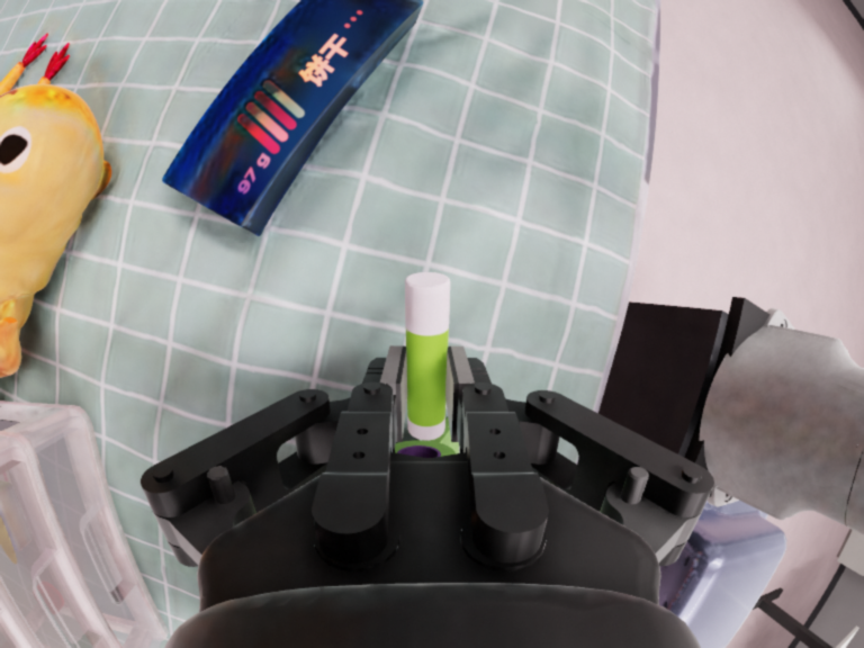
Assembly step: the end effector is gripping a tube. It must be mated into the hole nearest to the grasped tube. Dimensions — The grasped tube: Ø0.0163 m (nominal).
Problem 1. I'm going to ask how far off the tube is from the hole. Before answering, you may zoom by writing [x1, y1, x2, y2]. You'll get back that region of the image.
[280, 290, 510, 520]
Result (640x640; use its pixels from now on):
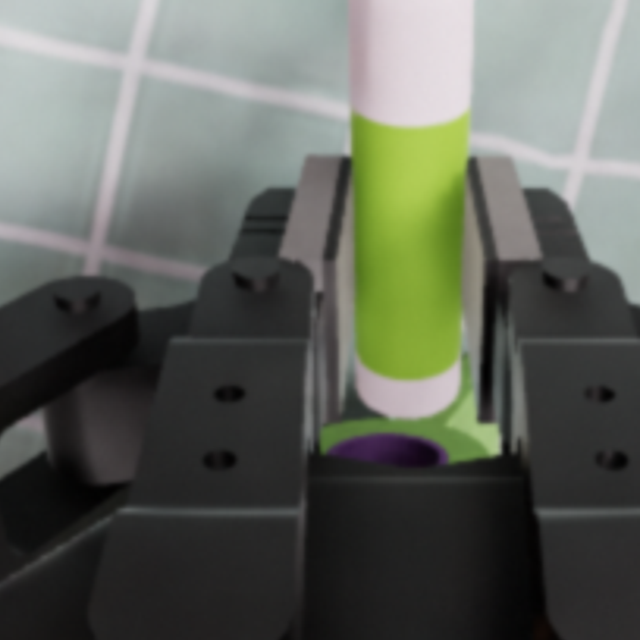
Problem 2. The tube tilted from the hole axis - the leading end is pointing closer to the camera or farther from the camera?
farther
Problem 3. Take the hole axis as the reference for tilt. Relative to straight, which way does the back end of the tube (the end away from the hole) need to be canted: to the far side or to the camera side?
Far side
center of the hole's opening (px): (386, 456)
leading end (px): (407, 387)
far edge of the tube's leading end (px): (407, 354)
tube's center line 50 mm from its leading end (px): (409, 105)
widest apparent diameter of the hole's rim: 107 px
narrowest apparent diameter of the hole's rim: 43 px
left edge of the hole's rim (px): (333, 456)
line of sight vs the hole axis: 66 degrees
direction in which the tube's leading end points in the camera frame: [-0.01, 0.90, 0.44]
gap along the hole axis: 13.1 mm
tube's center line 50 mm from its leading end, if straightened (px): (409, 72)
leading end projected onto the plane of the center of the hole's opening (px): (407, 461)
